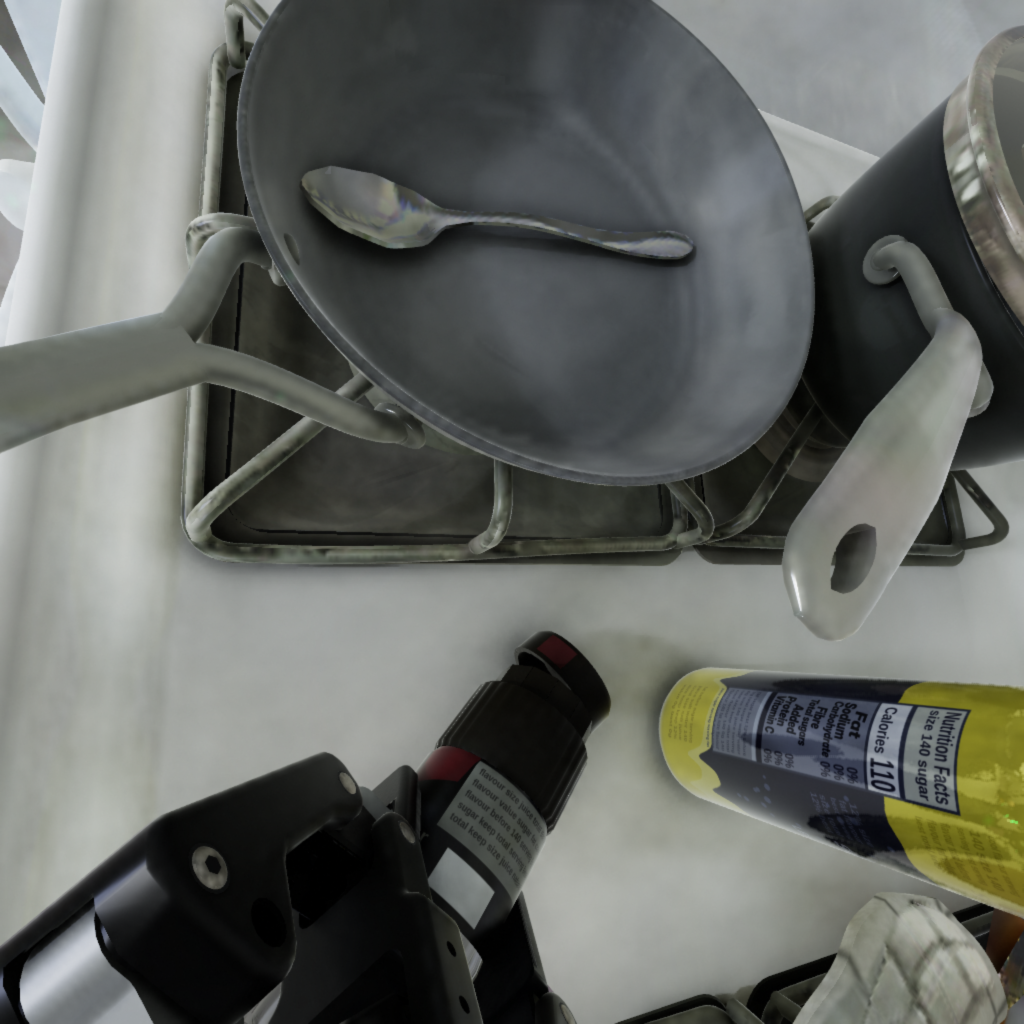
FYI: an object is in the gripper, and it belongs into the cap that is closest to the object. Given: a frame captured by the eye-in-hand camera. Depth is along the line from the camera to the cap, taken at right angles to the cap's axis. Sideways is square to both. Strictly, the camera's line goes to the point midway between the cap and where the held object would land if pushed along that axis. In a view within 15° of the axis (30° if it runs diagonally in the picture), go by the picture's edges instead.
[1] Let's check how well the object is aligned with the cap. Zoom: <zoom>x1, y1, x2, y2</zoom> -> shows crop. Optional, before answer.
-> <zoom>360, 540, 730, 910</zoom>
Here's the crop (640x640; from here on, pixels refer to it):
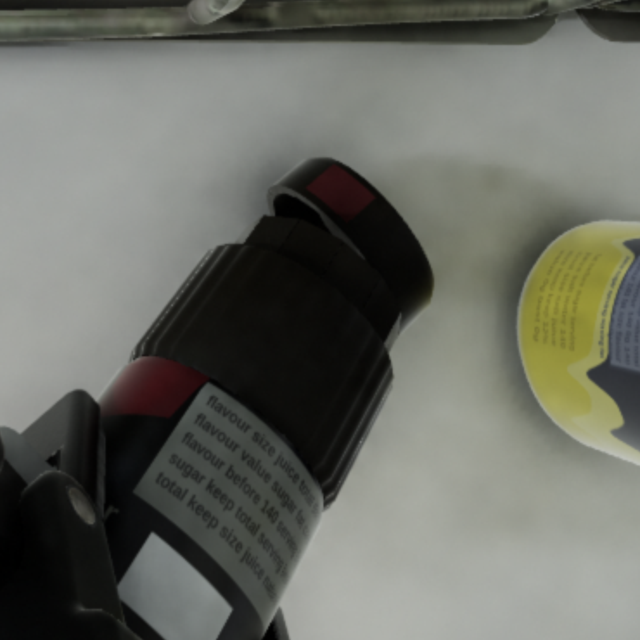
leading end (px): [320, 280]
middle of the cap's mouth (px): [330, 262]
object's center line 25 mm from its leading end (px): [252, 387]
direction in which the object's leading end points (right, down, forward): [0.52, -0.55, 0.65]
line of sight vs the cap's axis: 73°
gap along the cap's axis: 9.9 mm
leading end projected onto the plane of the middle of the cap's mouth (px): [355, 248]
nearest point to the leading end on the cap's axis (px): [297, 292]
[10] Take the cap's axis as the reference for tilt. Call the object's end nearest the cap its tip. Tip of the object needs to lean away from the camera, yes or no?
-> No
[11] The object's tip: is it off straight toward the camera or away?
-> Away, by 13°.
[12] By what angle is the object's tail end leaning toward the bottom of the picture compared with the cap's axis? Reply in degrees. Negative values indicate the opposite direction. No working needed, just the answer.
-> 13
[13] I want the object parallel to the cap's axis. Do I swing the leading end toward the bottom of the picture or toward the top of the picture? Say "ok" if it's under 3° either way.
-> down
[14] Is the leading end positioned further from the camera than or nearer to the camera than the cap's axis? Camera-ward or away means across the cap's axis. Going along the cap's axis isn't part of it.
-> nearer
